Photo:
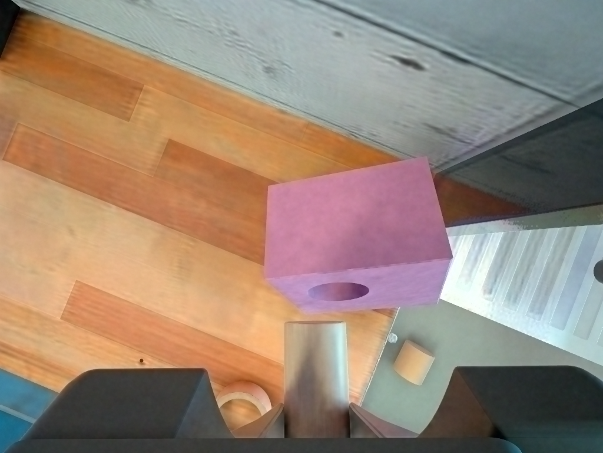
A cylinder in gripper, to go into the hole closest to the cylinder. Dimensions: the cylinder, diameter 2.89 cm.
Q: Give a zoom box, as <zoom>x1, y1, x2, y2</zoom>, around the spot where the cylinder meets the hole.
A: <zoom>160, 203, 410, 453</zoom>
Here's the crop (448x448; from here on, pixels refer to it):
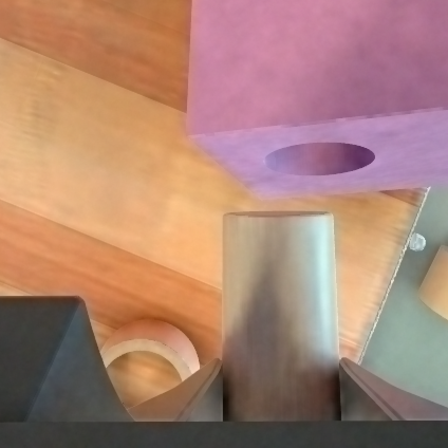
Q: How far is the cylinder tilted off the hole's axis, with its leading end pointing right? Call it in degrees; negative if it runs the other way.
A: 1
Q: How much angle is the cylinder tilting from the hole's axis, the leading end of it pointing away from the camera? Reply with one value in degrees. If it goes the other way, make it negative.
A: -14
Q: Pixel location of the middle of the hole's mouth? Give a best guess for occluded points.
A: (318, 160)
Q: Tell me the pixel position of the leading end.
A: (277, 212)
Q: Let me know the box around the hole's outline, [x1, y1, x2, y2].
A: [263, 142, 375, 175]
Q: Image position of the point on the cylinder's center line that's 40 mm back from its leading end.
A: (281, 383)
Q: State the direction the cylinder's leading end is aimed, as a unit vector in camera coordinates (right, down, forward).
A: [-0.01, -0.97, 0.25]
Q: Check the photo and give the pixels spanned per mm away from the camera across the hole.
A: 1.1
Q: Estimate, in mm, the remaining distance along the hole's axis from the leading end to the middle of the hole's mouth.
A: 14 mm
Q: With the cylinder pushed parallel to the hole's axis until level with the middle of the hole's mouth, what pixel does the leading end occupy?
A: (275, 160)
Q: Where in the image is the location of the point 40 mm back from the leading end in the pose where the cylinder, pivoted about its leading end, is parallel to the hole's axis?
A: (283, 391)
